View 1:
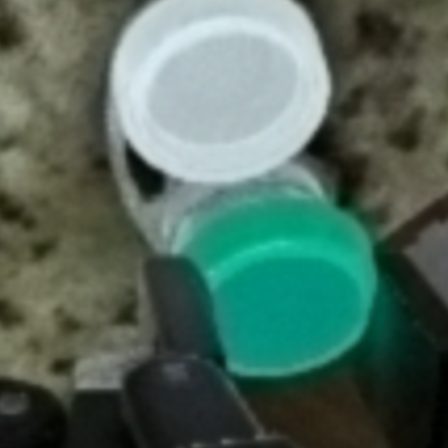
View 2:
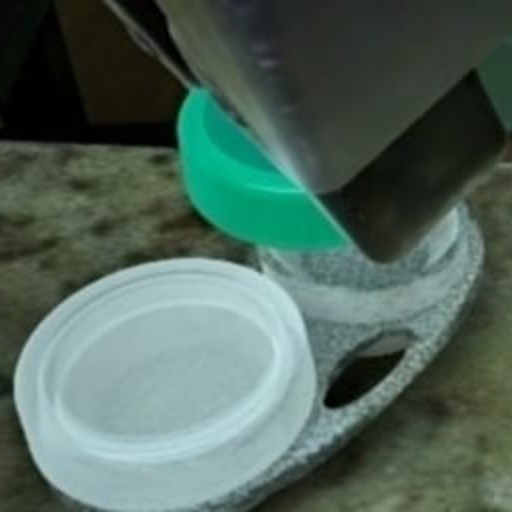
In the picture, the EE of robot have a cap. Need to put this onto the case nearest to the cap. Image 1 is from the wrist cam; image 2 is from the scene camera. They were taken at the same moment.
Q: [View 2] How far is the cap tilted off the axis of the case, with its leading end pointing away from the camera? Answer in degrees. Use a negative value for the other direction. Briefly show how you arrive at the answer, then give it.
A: If it were straight, the cap would be seen about 52° from end-on
It's seen about 50° from end-on
Its rear end leans 52 - 50 = 2° toward the camera, so its leading end points away from the camera
Final answer: 2

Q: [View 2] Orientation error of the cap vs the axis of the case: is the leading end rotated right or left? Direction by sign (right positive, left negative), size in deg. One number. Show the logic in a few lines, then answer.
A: Leading end at [317, 162]
10 mm back along its center line: [310, 98]
If it were straight, that would be at [309, 95]
The difference has a component of 0.0 px right
At about 8.79 px/mm, that's 0.0 / 8.79 = 0.0 mm
Its rear end leans asin(0.0 / 10) = 0° that way
Final answer: 0

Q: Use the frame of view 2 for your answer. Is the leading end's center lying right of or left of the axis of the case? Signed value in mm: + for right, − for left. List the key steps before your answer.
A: Leading end at [317, 162], case at [363, 219]
Gap along the axis ≈ 11.8 mm
Pushed straight on, it lands at [326, 233]
Its miss has a component of 38.2 px left
Scale that way ≈ 7.76 px/mm
Offset = 38.2 / 7.76 = 4.9 mm
Final answer: -4.9

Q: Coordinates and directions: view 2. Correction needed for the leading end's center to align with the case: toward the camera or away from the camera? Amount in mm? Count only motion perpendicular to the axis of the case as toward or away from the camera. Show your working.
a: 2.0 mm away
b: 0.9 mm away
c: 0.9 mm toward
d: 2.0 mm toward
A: View 2: leading end at [317, 162], case at [363, 219]
View 1: leading end at [273, 273], case at [250, 242]
Let g be the gap along the axis, d the offset away from view 2's camera, and s the offset to the right in view 2
s ≈ -4.9 mm
In view 2 it looks 7.6 mm out along the axis: 0.76 g + 0.65 d + 0.02 s = 7.6
In view 1 it looks 2.3 mm across the axis (right is positive): 0.67 d - 0.74 s = 2.3
Solving: g = 11.8 mm, d = -2.0 mm
Final answer: a
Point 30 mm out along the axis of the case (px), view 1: [285, 389]
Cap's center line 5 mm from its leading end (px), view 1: [278, 297]
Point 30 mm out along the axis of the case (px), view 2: [346, 24]
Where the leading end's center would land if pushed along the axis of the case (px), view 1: [258, 218]
